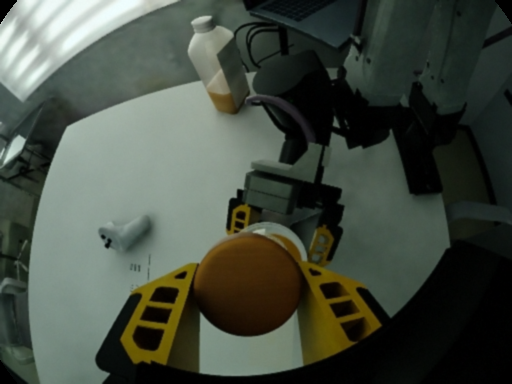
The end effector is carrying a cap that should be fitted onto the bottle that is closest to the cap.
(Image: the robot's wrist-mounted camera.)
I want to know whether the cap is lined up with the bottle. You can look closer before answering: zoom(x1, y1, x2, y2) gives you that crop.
zoom(160, 190, 320, 350)
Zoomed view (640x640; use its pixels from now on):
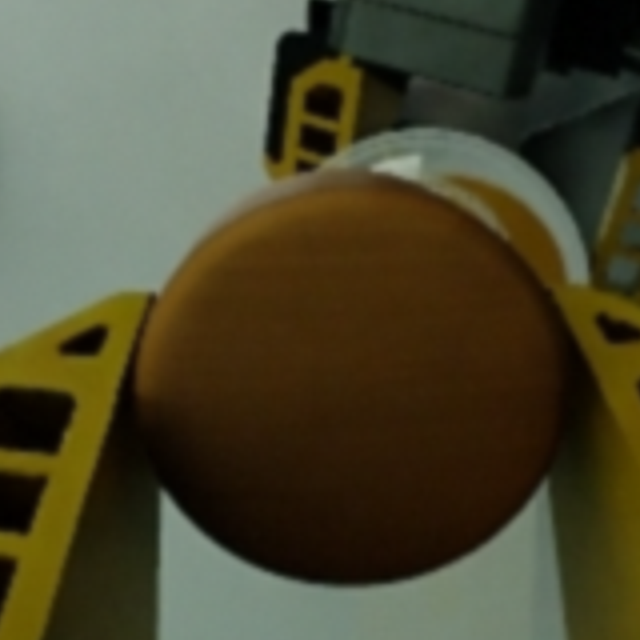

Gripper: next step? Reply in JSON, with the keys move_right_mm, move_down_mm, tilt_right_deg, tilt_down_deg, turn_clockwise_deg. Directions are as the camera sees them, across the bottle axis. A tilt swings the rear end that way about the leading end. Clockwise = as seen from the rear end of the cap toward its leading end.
{"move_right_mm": 4.8, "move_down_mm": -8.5, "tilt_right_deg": -15, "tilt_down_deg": -15, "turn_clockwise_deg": 0}

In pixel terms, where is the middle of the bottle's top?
(390, 284)

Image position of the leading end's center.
(344, 341)

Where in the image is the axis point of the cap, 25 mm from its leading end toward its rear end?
(356, 404)

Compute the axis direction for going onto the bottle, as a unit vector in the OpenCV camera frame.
[0.16, 0.35, 0.92]

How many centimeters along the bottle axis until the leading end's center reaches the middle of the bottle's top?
Unclear from nearly end-on: about 0.20 to 1.60 cm. A side view would help.

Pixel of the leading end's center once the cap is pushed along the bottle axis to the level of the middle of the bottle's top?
(359, 339)
